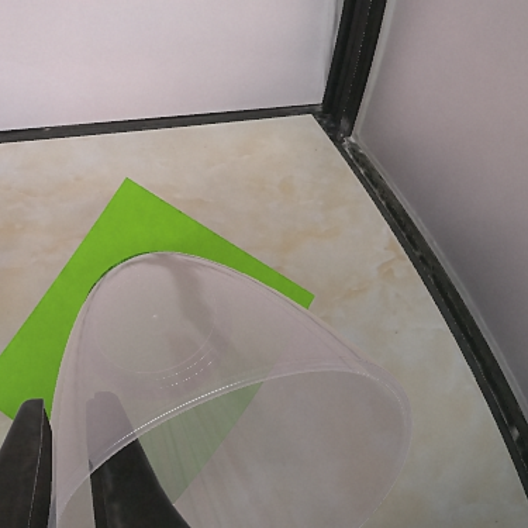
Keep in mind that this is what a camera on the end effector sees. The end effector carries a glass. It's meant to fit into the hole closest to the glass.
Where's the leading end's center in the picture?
[155, 320]
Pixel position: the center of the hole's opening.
[156, 326]
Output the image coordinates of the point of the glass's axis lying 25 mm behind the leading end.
[175, 364]
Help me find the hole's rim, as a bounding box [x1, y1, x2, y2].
[79, 251, 231, 400]
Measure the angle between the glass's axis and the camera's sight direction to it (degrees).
33
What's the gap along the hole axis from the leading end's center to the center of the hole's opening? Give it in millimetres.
Hard to tell when looking along the axis: probably 22 to 42 mm. A look from the side would settle it.
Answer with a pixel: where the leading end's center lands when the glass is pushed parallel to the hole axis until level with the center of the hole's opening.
[149, 316]
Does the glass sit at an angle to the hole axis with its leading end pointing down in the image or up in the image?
up
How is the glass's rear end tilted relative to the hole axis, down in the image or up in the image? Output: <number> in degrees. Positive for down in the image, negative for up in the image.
27
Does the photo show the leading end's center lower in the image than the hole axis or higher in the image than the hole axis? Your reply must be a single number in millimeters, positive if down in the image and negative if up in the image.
-4
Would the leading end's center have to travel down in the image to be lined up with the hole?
yes
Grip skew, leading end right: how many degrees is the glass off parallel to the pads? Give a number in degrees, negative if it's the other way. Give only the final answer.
-2
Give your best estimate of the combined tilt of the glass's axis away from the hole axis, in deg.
28
